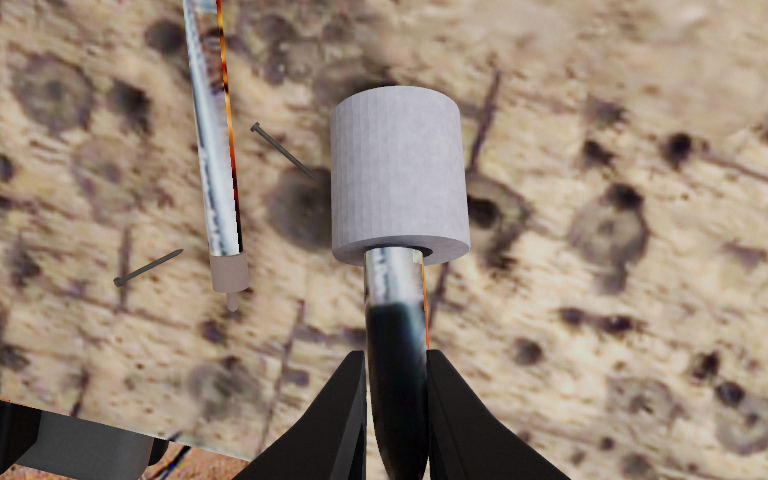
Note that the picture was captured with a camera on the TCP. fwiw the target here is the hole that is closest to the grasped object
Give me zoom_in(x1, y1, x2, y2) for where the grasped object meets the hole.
zoom_in(220, 130, 570, 480)
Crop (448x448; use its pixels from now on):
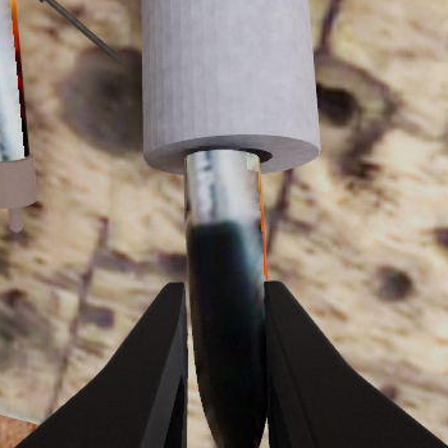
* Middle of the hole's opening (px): [232, 158]
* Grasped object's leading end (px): [221, 157]
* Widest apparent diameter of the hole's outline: 81 px
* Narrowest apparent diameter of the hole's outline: 19 px
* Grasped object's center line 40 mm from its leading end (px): [231, 397]
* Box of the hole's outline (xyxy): [191, 148, 272, 167]
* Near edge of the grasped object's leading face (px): [221, 148]
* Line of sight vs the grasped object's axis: 77 deg
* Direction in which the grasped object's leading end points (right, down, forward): [-0.03, -0.97, 0.25]
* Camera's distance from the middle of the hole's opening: 12.7 cm
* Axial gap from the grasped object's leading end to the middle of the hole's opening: 1 mm
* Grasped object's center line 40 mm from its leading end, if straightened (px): [232, 397]
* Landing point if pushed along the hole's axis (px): [221, 152]

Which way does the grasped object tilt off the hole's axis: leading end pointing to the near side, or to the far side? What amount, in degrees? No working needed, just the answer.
Near side, 1 deg

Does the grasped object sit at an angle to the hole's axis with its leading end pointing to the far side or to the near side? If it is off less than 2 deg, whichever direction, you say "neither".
neither

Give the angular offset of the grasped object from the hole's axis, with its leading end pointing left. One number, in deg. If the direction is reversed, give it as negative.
0

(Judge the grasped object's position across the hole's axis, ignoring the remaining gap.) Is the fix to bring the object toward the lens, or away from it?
Away from the lens, 5 mm.

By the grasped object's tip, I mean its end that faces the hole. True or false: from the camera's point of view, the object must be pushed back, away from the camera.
True
